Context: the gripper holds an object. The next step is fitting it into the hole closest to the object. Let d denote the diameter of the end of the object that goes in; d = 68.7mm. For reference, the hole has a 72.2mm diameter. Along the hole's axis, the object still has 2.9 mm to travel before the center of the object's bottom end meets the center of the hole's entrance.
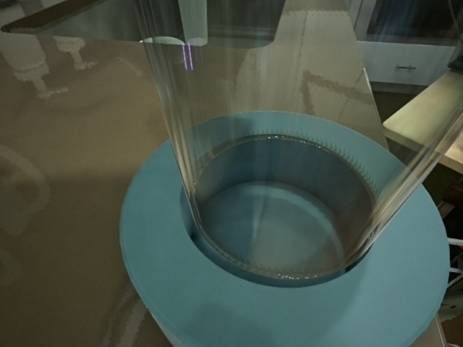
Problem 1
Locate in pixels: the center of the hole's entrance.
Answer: (275, 191)
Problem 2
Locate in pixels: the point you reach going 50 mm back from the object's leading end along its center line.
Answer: (304, 50)
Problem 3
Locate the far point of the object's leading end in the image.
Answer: (289, 138)
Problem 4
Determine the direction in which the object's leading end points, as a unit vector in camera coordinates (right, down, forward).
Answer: [0.02, 0.71, 0.71]
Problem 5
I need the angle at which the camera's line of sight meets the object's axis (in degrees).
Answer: 42°
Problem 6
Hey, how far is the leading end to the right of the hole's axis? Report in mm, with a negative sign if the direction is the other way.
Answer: 1.8
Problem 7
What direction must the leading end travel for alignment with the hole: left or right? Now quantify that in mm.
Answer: Left, 1.8 mm
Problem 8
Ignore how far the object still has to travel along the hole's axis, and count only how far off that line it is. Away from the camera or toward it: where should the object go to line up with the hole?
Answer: Away from it
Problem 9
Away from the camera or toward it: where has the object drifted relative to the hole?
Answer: Toward it
